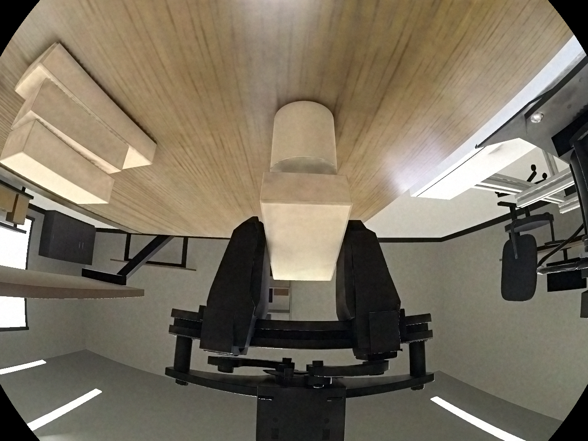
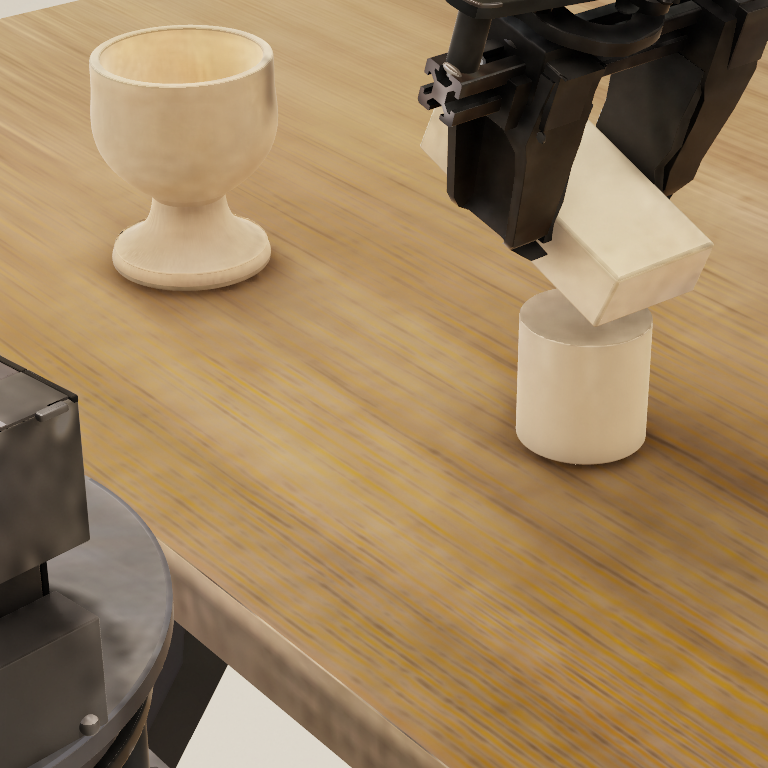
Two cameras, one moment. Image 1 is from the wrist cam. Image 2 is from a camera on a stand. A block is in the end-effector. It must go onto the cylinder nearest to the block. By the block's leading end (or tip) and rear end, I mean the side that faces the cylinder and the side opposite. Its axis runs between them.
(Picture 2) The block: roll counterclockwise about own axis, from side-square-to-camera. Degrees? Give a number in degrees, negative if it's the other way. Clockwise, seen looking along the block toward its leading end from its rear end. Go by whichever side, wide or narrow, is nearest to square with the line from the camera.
-33
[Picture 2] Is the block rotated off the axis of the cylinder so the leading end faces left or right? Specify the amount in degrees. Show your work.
Leading end at (554, 218)
10 mm back along its center line: (569, 184)
If it were straight, that would be at (556, 176)
The difference has a component of 13.7 px right
At about 4.63 px/mm, that's 13.7 / 4.63 = 3.0 mm
Its rear end leans asin(3.0 / 10) = 17° that way, so its leading end points left
So: left, 17 degrees
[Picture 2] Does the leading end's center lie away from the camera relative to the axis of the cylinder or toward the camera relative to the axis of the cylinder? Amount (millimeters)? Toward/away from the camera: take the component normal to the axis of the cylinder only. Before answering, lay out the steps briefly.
Picture 2: leading end at (554, 218), cylinder at (586, 315)
Picture 1: leading end at (304, 224), cylinder at (303, 173)
Let g be the gap along the axis, d the offset away from picture 2's camera, and s the offset to the right in picture 2
s ≈ -7.7 mm
In picture 2 it looks 20.9 mm out along the axis: 0.9 g + 0.45 d = 20.9
In picture 1 it looks 0.4 mm across the axis (right is positive): -0.73 d - 0.68 s = 0.4
Solving: g = 19.9 mm, d = 6.6 mm
So: away, 6.6 mm
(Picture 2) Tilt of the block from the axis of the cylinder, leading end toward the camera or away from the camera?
away
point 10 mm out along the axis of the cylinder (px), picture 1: (303, 195)
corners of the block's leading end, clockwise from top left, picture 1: (263, 171), (348, 173), (329, 257), (275, 256)
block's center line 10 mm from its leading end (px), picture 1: (303, 243)
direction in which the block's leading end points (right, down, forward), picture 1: [0.03, -0.79, 0.62]
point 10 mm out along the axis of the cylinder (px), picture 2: (588, 274)
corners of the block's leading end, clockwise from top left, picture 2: (418, 146), (516, 114), (693, 290), (596, 331)
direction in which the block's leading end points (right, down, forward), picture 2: [-0.26, 0.67, 0.69]
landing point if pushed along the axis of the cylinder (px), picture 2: (552, 300)
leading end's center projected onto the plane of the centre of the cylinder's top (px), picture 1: (304, 183)
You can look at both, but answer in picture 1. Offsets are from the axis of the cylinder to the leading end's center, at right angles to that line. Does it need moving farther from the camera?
No.
